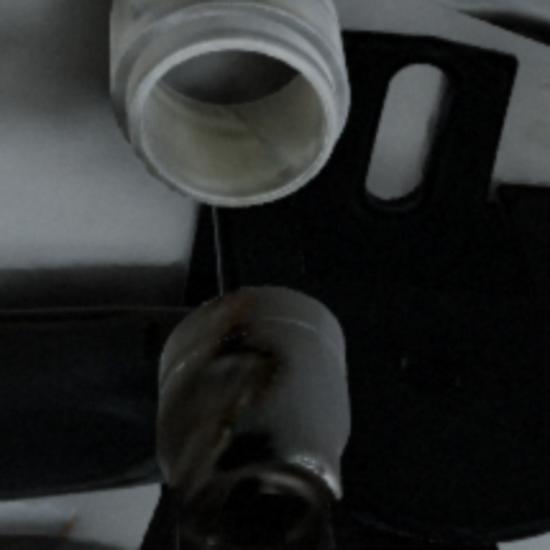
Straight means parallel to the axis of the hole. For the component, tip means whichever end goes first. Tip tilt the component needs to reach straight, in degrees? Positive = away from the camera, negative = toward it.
-2°

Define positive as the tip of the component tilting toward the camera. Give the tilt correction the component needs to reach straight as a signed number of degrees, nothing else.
2

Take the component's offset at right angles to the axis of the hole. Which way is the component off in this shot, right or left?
It's off to the left.

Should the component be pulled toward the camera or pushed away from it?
pulled

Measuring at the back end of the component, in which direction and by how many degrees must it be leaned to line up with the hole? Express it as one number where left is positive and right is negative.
-4°

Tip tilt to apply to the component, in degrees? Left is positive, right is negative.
+4°

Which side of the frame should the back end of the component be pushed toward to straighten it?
Right
